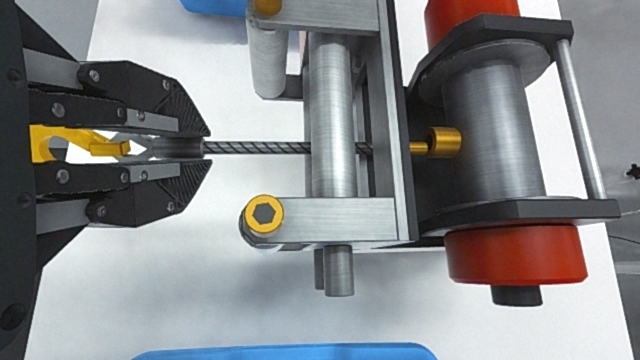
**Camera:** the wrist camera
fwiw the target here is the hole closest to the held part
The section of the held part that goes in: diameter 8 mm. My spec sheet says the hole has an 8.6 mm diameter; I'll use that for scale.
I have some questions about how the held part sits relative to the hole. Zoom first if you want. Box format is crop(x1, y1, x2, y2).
crop(390, 90, 490, 190)
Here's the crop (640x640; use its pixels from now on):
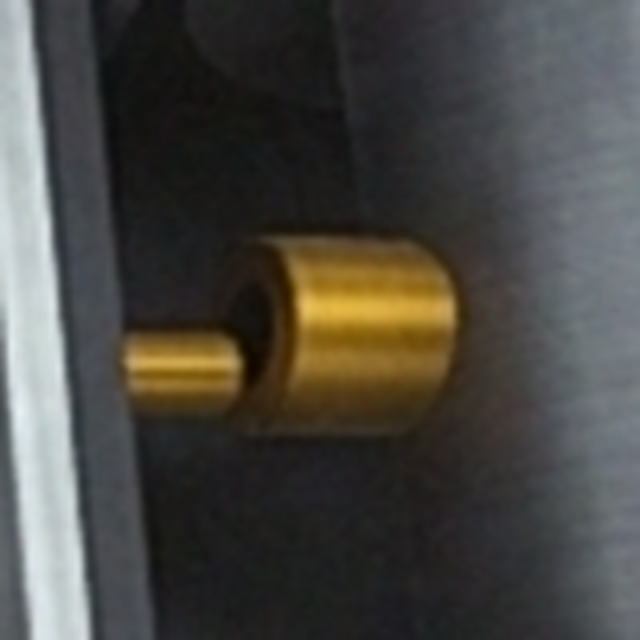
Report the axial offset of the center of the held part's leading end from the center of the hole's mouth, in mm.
2.3
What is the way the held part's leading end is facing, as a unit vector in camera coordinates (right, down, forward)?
[0.99, -0.01, 0.15]
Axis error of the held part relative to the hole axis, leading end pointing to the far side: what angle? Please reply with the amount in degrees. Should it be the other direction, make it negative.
1
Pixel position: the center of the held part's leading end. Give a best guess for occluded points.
(227, 373)
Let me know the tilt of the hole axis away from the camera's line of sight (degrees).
64
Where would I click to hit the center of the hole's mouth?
(250, 335)
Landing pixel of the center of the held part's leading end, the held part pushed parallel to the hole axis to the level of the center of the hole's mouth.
(247, 374)
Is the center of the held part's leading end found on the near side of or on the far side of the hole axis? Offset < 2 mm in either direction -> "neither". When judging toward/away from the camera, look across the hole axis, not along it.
neither
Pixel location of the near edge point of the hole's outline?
(272, 335)
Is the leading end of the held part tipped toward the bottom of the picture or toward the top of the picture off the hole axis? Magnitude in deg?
1 deg up
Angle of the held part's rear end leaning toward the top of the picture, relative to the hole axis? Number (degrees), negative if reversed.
-1
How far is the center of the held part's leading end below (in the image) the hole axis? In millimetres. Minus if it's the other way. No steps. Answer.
4.0
